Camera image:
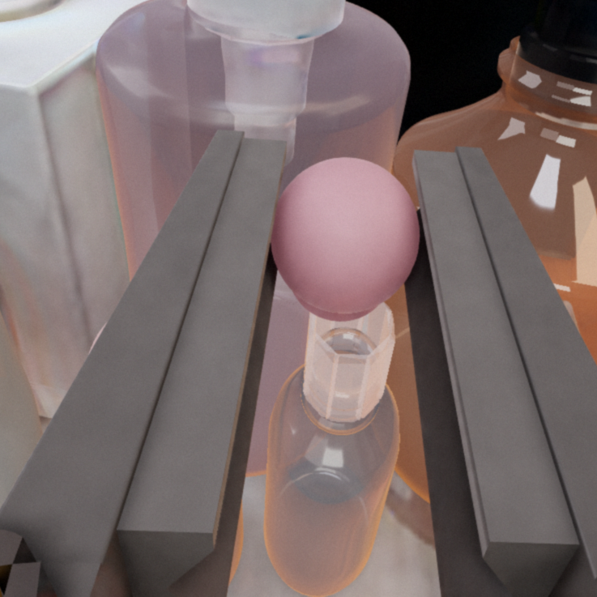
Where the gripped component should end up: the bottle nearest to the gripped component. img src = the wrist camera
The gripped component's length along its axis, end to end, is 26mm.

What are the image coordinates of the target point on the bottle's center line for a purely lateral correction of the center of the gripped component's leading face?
[361, 264]
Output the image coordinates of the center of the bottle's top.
[352, 320]
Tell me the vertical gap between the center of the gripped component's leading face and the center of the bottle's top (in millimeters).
16 mm
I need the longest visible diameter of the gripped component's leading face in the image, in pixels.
103 px
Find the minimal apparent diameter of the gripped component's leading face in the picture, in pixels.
96 px
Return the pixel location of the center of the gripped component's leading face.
[339, 270]
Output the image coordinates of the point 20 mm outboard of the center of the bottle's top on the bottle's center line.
[363, 251]
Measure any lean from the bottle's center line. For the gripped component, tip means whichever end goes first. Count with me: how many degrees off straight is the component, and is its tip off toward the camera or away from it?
13.0 degrees, away from the camera.
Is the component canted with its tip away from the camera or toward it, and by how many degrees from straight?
Tip away from the camera, 13.0°
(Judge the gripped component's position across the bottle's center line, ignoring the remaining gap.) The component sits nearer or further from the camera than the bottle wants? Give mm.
Nearer, 2 mm.
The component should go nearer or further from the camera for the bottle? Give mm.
Further, 2 mm.
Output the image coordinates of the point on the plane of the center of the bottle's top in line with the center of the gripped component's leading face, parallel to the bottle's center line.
[332, 326]
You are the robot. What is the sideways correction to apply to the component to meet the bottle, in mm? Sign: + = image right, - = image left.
+4 mm
